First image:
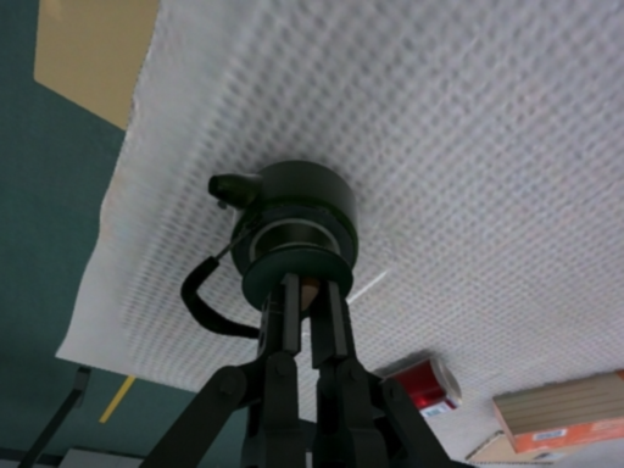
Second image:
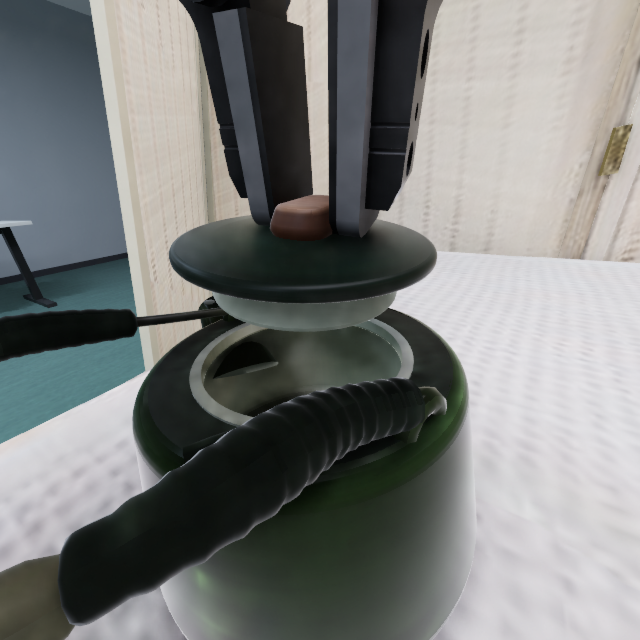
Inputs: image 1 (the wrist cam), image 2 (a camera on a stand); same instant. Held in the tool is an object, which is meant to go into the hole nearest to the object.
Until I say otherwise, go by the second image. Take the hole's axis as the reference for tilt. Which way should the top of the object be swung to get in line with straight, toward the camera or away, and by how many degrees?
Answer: Away from the camera, 6.5°
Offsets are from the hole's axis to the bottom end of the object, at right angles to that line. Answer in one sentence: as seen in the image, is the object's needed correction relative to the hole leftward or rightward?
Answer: Its needed correction is leftward.
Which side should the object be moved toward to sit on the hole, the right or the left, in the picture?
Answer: left
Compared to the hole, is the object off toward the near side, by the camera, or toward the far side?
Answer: Toward the far side, 3.9 mm.
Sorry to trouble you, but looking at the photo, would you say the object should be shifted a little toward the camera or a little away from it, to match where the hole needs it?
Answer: toward
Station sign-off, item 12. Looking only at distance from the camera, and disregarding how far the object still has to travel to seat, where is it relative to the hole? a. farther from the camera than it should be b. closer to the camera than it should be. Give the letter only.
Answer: a
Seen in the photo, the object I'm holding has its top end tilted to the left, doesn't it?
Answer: No
